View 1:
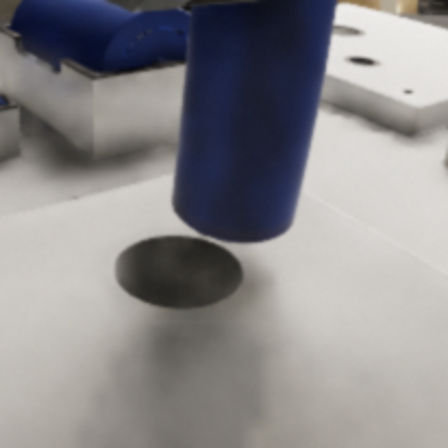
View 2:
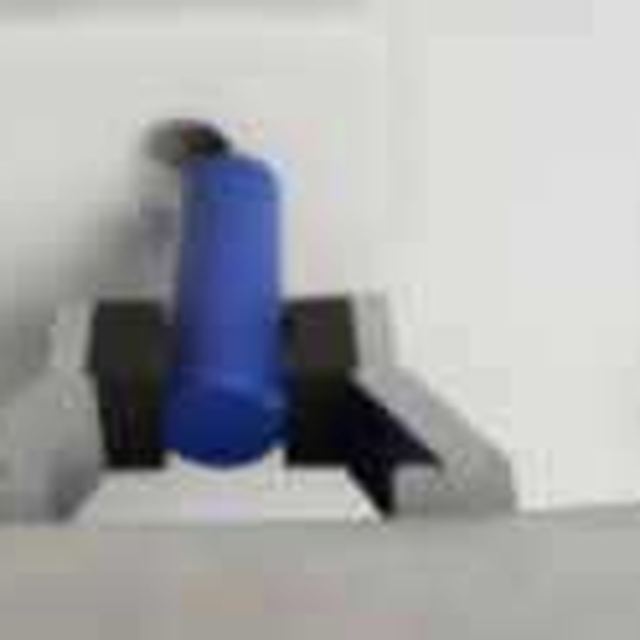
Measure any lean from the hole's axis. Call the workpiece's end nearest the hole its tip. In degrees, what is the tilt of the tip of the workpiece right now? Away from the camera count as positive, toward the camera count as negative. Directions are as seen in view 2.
-6°

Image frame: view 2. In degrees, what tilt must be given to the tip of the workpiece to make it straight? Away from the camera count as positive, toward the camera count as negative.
+6°

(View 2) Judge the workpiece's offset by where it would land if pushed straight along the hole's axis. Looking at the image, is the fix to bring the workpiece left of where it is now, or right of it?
The fix is to bring it left.
